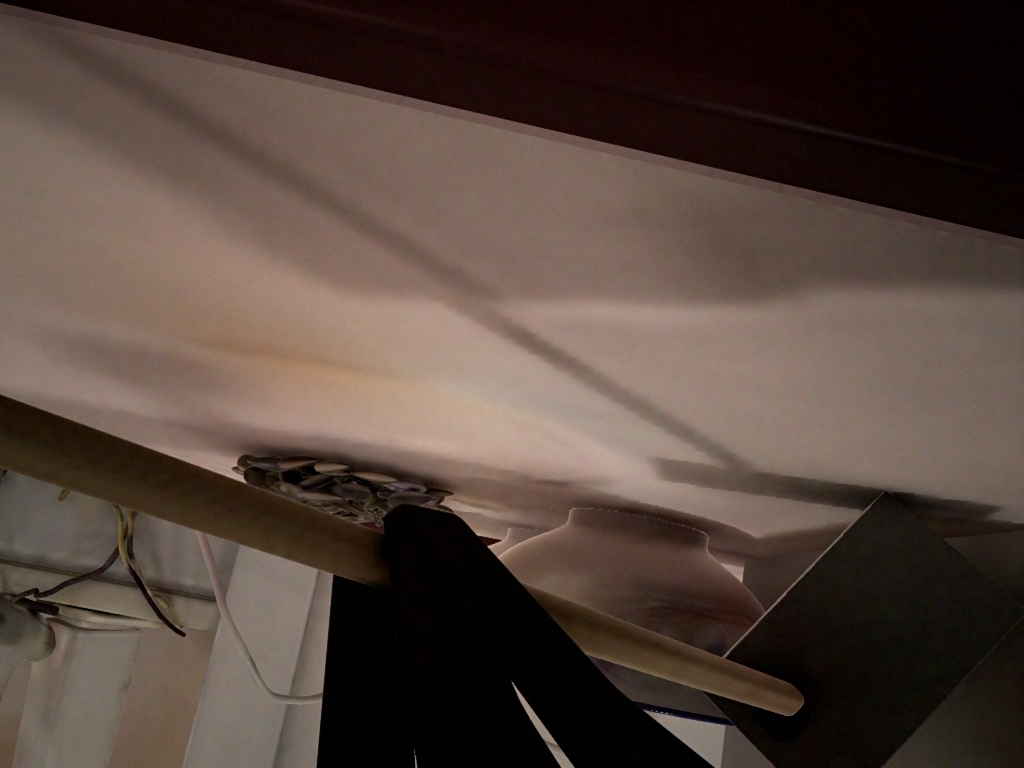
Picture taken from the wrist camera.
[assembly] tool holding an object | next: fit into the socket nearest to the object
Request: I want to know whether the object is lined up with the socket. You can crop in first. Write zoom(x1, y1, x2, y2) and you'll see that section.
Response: zoom(700, 598, 870, 768)
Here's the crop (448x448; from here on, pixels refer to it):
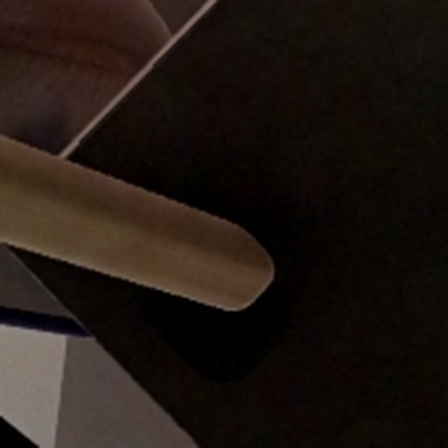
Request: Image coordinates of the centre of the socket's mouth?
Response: (218, 304)
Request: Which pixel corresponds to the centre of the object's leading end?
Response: (239, 269)
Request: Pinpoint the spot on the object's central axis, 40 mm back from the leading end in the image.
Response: (52, 205)
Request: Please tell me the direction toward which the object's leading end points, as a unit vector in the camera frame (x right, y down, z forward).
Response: [0.60, 0.38, 0.70]
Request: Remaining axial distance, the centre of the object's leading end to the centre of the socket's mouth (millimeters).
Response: Unclear from nearly end-on: about 0 to 24 mm. A look from the side would settle it.
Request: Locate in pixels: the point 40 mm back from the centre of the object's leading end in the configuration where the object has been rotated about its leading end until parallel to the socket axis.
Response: (284, 296)
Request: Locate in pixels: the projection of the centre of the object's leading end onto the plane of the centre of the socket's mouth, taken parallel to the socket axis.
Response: (237, 268)
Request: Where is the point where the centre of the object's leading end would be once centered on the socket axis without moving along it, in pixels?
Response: (219, 306)
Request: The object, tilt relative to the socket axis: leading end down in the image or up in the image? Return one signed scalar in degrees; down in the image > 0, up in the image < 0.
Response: 9
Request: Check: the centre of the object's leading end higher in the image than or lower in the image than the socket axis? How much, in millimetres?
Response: higher, 3 mm
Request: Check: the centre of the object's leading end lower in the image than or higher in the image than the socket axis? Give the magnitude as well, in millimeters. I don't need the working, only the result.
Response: higher, 3 mm
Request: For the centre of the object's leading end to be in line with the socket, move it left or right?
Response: left
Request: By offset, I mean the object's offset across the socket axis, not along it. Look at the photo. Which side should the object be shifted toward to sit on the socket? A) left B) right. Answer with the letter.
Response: A
